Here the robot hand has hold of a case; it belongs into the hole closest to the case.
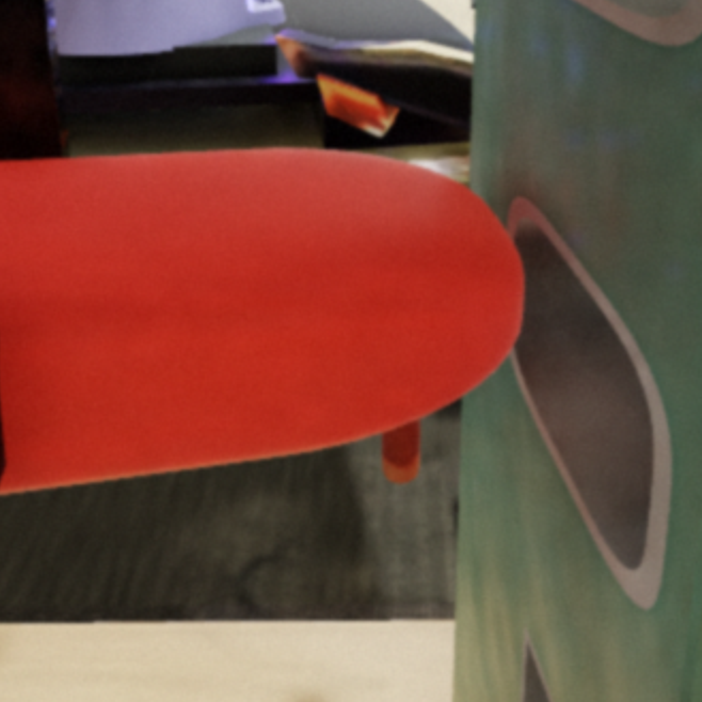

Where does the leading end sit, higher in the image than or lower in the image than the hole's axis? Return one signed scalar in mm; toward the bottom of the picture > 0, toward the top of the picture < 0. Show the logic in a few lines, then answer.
Leading end at x=505, y=261, hole at x=567, y=368
Gap along the axis ≈ 2.5 mm
Pushed straight in, it lands at x=528, y=259
Its miss has a component of 111.5 px toward the top of the picture
Scale that way ≈ 10.47 px/mm
Offset = 111.5 / 10.47 = 10.6 mm
Answer: -10.6
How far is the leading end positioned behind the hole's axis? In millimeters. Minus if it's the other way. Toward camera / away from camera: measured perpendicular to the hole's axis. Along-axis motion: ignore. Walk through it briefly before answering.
Leading end at x=505, y=261, hole at x=567, y=368
Gap along the axis ≈ 2.5 mm
Pushed straight in, it lands at x=528, y=259
Its miss has a component of 27.7 px away from the viewer
Scale that way ≈ 2.96 px/mm
Offset = 27.7 / 2.96 = 9.4 mm
Answer: +9.4
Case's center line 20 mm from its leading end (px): x=309, y=278
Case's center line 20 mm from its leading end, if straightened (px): x=309, y=275
